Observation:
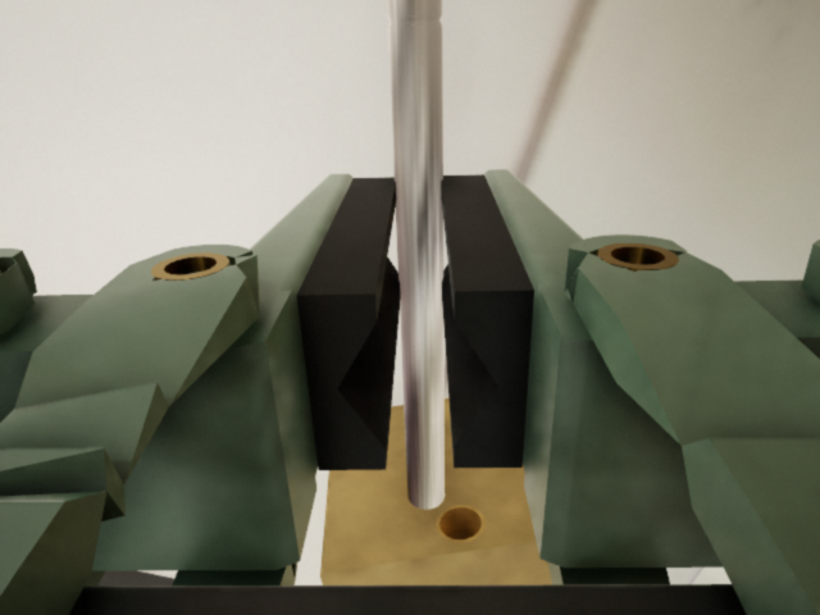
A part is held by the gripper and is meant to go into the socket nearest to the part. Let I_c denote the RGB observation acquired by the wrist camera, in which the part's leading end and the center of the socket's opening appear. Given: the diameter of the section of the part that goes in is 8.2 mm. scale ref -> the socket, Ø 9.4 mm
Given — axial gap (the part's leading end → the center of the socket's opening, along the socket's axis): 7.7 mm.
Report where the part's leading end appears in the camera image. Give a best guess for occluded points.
(426, 496)

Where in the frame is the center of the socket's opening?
(460, 523)

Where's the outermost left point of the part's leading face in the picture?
(407, 497)

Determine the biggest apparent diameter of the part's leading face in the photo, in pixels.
37

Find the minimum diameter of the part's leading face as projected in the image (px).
27

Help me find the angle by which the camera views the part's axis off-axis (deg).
46

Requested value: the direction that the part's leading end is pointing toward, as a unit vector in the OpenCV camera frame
[0.03, 0.90, 0.44]

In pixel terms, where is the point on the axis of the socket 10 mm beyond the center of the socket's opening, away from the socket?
(456, 489)

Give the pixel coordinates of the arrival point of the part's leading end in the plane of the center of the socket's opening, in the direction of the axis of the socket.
(429, 522)

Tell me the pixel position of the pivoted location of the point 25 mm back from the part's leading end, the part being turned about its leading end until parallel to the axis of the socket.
(412, 404)

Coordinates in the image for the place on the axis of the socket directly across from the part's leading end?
(457, 497)

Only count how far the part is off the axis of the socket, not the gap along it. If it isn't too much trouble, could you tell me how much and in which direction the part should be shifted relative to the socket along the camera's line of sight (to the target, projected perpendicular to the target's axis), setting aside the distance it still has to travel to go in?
1.4 mm toward the camera

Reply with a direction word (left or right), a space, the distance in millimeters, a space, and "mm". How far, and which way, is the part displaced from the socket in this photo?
left 6.8 mm

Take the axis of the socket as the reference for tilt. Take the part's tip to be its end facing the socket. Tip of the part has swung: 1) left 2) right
1

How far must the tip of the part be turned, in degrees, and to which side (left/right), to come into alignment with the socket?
5 degrees, right

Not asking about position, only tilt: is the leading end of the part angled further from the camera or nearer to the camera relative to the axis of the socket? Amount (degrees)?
1° further
